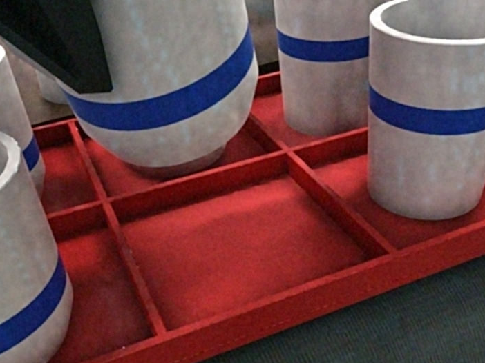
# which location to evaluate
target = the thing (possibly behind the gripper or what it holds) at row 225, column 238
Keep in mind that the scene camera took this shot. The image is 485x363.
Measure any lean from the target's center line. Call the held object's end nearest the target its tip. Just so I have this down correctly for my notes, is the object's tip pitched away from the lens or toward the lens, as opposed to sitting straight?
Away

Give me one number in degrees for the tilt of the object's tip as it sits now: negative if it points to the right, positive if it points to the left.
-9°

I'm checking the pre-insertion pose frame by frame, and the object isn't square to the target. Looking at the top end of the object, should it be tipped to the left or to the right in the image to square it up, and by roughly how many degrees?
To the right, about 9°

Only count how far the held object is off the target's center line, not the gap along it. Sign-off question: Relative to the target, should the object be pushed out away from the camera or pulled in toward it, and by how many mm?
In toward the camera, 9.5 mm

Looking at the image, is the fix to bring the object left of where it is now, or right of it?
The fix is to bring it right.

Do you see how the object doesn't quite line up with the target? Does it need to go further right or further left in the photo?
It needs to go further right.

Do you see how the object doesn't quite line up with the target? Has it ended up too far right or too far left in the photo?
It's ended up too far left.
